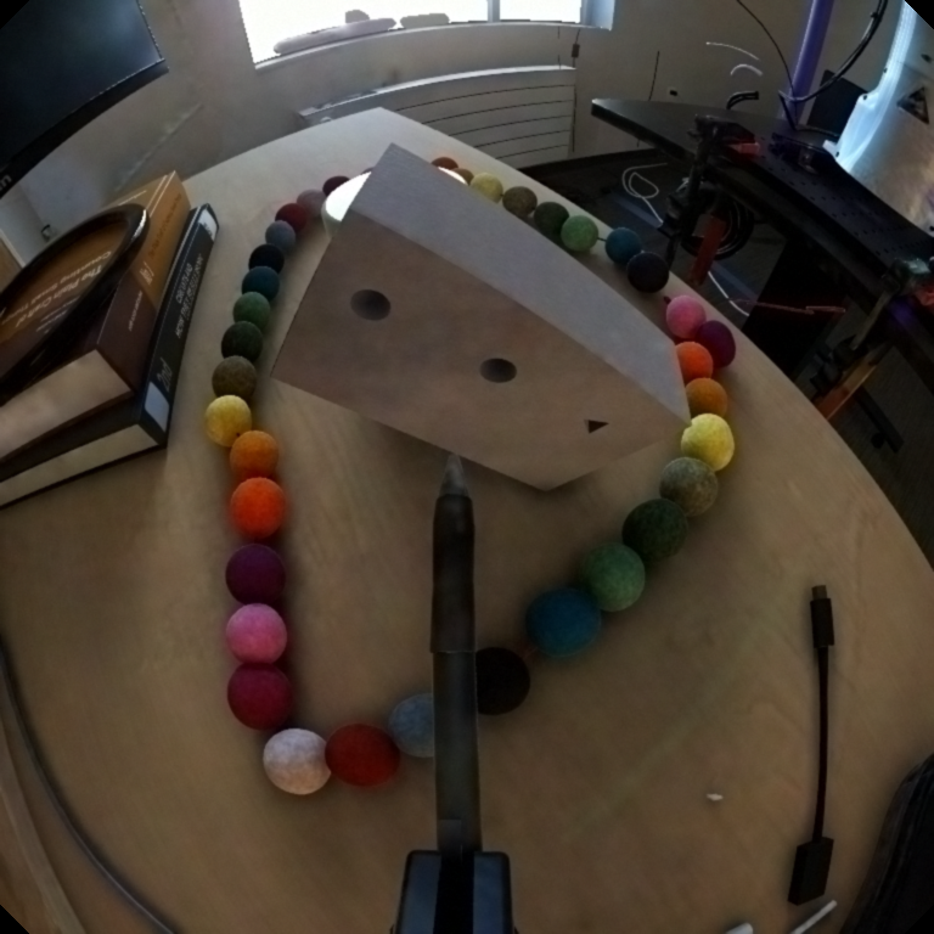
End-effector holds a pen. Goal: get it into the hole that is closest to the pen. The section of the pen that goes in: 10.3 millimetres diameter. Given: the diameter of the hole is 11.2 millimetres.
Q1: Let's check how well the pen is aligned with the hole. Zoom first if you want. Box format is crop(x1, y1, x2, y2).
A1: crop(320, 260, 650, 590)
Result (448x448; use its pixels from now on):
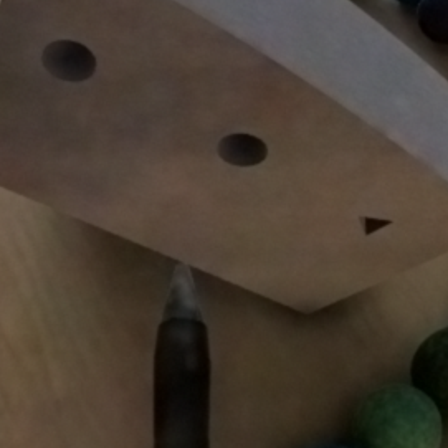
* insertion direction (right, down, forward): [0.10, -0.88, 0.46]
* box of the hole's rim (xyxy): [216, 133, 267, 166]
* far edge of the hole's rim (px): (239, 166)
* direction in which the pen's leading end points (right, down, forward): [-0.02, -0.88, 0.47]
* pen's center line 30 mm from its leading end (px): (183, 418)
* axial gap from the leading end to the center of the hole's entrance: 30.0 mm
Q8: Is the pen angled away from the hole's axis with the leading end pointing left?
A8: yes
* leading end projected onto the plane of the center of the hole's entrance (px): (198, 146)
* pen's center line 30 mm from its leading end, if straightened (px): (162, 417)
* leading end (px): (182, 265)
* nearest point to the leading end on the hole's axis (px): (232, 270)
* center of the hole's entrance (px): (242, 150)
